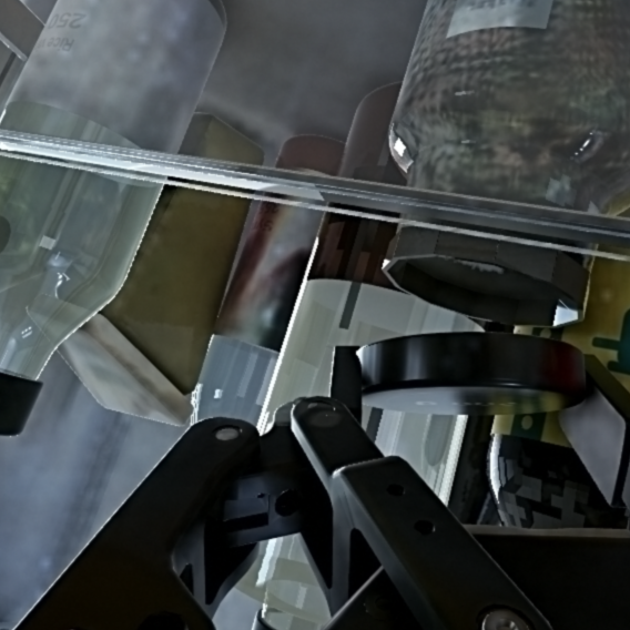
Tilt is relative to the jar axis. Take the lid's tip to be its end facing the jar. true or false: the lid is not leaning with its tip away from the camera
false

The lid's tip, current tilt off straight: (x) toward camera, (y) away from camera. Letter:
y

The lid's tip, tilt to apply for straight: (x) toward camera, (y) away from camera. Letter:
x

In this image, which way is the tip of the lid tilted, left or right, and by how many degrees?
Left, 15 degrees

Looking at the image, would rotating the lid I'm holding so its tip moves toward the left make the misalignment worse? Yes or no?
Yes

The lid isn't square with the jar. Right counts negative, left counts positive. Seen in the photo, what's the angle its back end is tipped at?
-15°

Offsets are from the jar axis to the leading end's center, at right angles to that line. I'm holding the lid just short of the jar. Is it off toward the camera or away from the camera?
It's off away from the camera.

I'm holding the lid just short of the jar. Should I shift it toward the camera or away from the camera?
I should shift it toward the camera.

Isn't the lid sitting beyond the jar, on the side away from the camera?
Yes
